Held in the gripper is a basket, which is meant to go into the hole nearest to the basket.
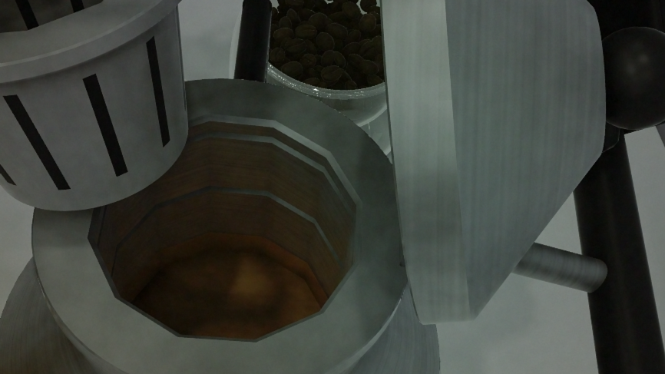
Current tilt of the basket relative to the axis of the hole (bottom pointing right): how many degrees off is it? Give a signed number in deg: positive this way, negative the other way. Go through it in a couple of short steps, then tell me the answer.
Bottom at (93, 143)
20 mm back along its center line: (56, 51)
If it were straight, that would be at (79, 67)
The difference has a component of 23.6 px left
At about 6.53 px/mm, that's 23.6 / 6.53 = 3.6 mm
Its tail end leans asin(3.6 / 20) = 10° that way, so its bottom points right
So: 10
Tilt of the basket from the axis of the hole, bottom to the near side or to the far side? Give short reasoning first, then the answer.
Bottom at (93, 143)
20 mm back along its center line: (56, 51)
If it were straight, that would be at (79, 67)
The difference has a component of 19.6 px to the far side
At about 4.61 px/mm, that's 19.6 / 4.61 = 4.3 mm
Its tail end leans asin(4.3 / 20) = 12° that way, so its bottom points to the near side
So: near side
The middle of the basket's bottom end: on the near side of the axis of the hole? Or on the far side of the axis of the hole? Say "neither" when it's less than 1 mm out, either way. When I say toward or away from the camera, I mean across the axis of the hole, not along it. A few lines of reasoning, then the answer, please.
Bottom at (93, 143), hole at (231, 219)
Gap along the axis ≈ 4.8 mm
Pushed straight in, it lands at (96, 159)
Its miss has a component of 68.6 px to the far side
Scale that way ≈ 4.51 px/mm
Offset = 68.6 / 4.51 = 15.2 mm
So: far side
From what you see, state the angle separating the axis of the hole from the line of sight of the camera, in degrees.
33°
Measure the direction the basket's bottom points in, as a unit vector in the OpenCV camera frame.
[0.05, 0.68, 0.73]
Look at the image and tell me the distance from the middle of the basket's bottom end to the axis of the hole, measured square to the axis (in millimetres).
27.5 mm
